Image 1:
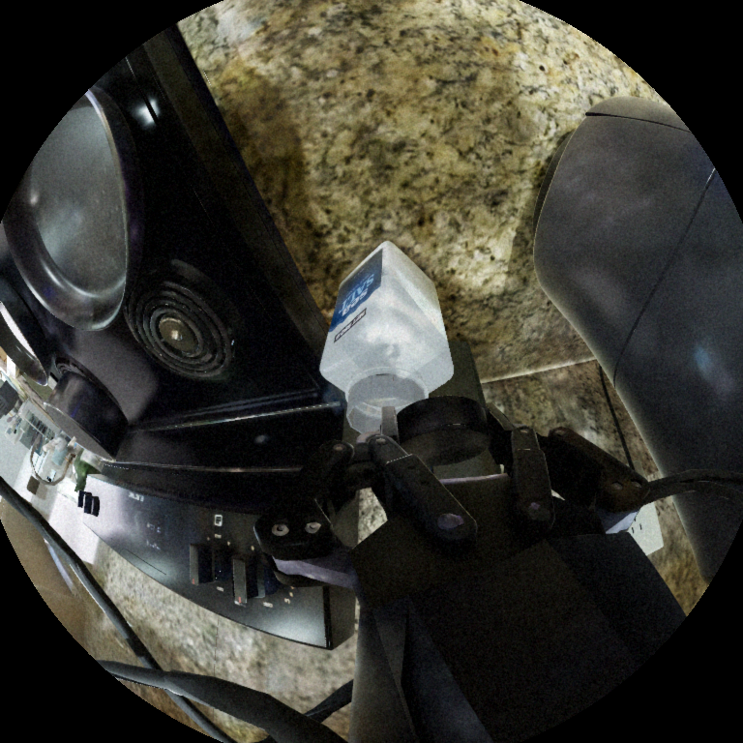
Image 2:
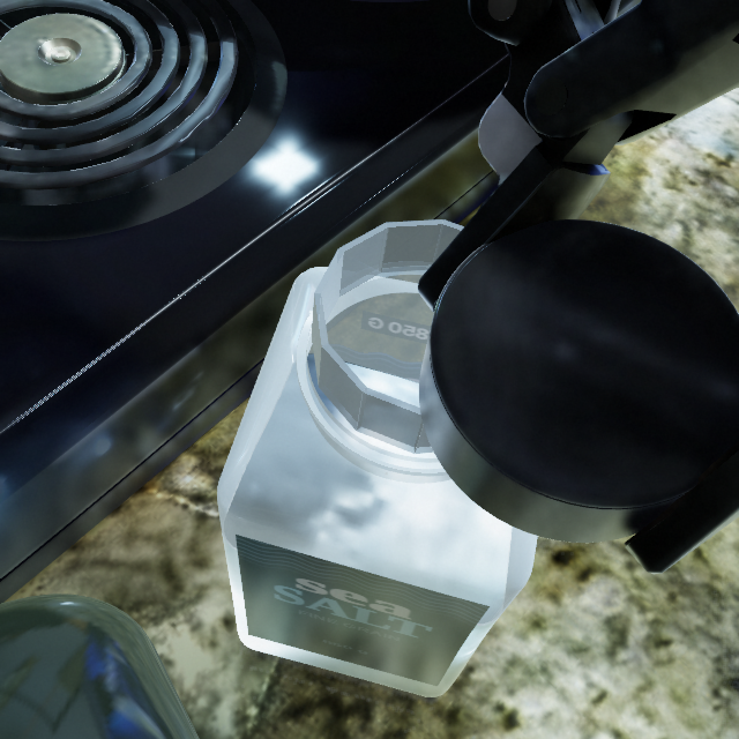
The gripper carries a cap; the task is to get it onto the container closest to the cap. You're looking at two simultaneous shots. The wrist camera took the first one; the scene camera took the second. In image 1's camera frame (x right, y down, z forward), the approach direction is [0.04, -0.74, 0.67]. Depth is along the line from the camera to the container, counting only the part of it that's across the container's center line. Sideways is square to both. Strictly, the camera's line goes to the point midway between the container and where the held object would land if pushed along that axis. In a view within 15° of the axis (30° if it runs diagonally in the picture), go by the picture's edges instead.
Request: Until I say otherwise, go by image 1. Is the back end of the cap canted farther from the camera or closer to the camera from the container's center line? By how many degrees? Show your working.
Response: If it were straight, the cap would be seen about 58° from end-on
It's seen about 63° from end-on
Its back end leans 63 - 58 = 5° farther from the camera, so its leading end points closer to the camera
Final answer: Farther, 5 degrees

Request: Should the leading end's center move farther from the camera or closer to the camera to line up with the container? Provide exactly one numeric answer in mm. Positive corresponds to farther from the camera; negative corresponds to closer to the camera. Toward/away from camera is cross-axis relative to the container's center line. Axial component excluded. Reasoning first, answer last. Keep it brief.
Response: Image 1: leading end at (439, 420), container at (386, 420)
Image 2: leading end at (566, 399), container at (435, 310)
Let g be the gap along the axis, d the offset away from image 1's camera, and s the offset to the right in image 1
s ≈ 32.0 mm
In image 1 it looks 0.6 mm out along the axis: 0.84 g + 0.53 d - 0.06 s = 0.6
In image 2 it looks -9.7 mm out along the axis: 0.6 g - 0.64 d - 0.48 s = -9.7
Solving: g = 5.4 mm, d = -3.8 mm
Final answer: 3.8
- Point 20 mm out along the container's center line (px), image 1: (386, 449)
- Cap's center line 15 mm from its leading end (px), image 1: (442, 444)
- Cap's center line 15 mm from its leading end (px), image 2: (587, 360)
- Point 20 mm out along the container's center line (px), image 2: (452, 247)
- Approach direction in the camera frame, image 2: [-0.09, 0.52, 0.85]
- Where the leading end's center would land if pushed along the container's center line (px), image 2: (558, 413)
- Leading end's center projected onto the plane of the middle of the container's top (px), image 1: (438, 413)

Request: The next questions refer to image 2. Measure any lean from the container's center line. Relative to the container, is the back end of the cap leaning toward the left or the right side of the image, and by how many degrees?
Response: Toward the left side, 2 degrees

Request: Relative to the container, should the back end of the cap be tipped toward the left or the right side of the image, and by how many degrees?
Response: Toward the right side, 2 degrees
